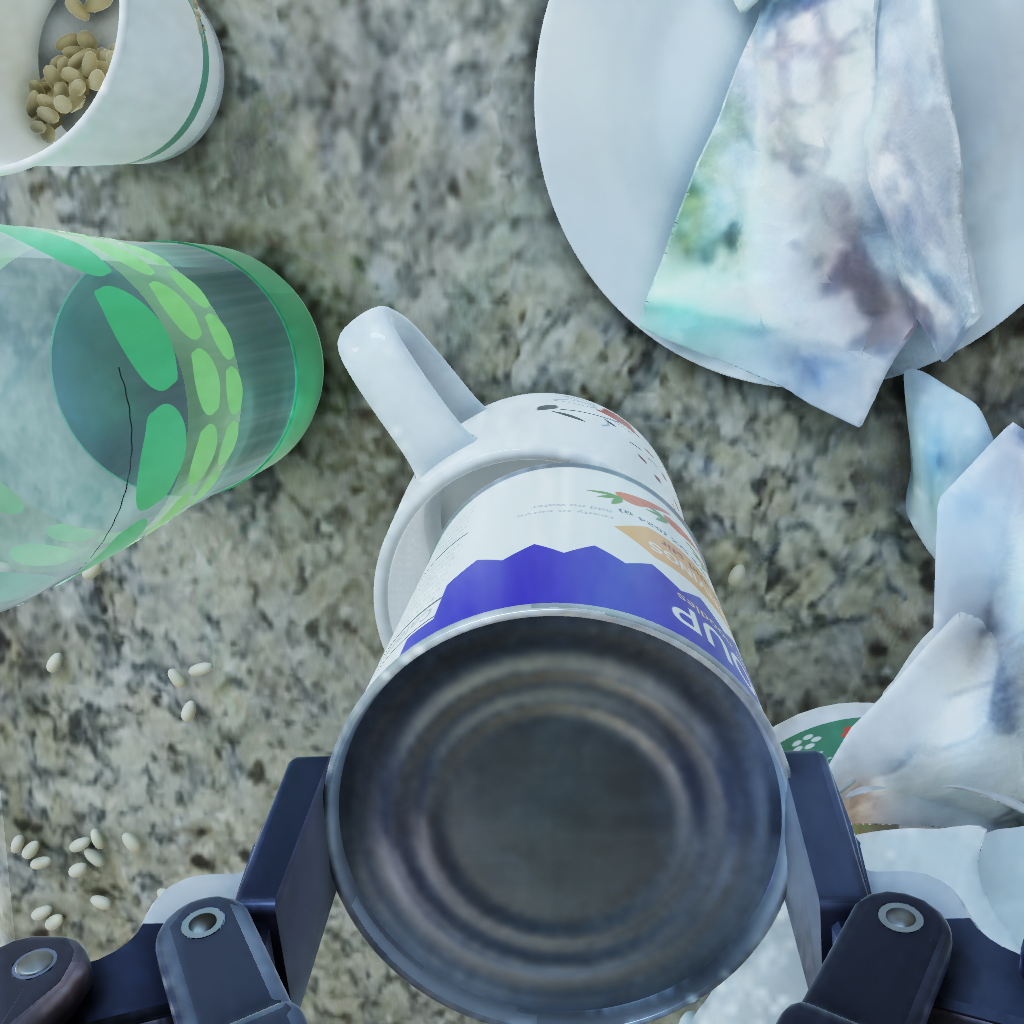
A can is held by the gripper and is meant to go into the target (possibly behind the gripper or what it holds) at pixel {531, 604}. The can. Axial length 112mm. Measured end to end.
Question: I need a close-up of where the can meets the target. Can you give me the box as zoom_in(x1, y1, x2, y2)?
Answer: zoom_in(180, 330, 810, 960)
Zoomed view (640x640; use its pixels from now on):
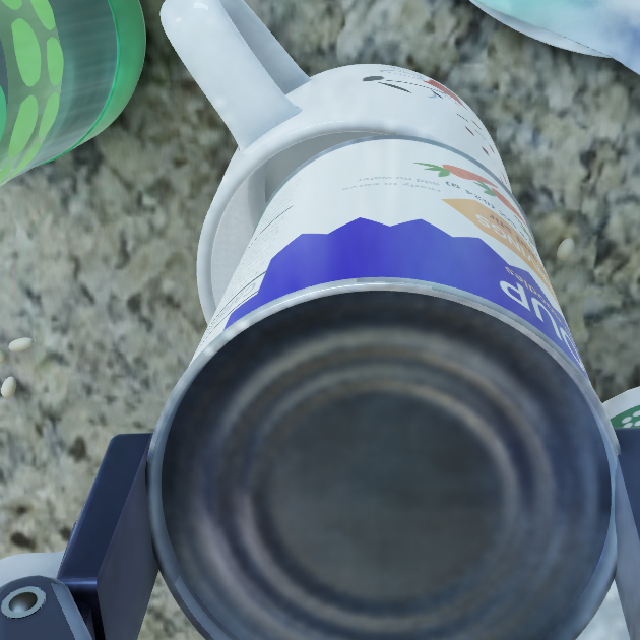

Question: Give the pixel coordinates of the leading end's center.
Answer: [391, 277]

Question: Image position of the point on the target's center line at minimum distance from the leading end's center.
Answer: [353, 295]

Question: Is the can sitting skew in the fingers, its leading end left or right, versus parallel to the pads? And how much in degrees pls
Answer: 0.0°

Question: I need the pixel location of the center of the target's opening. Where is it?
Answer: [356, 278]

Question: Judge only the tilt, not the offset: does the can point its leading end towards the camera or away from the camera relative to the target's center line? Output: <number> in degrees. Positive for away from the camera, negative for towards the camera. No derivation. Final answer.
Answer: -0.6

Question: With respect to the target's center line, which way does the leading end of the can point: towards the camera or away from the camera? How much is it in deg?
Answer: 0.6° towards

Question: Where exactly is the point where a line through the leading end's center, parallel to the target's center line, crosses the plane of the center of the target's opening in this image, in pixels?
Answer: [392, 261]

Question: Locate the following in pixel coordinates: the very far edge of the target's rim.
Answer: [342, 417]

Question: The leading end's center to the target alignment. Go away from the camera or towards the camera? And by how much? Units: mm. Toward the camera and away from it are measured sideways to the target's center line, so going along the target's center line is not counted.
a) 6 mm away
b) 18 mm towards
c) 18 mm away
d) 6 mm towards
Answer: a

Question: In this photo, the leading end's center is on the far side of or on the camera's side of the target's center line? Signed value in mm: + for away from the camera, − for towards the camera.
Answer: -6

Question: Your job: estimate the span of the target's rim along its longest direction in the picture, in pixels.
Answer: 301

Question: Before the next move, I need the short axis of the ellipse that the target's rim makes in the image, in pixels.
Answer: 283

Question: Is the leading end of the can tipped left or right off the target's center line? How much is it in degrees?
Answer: 0.3° left

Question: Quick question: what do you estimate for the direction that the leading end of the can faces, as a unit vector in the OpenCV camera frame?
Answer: [0.06, -0.24, 0.97]
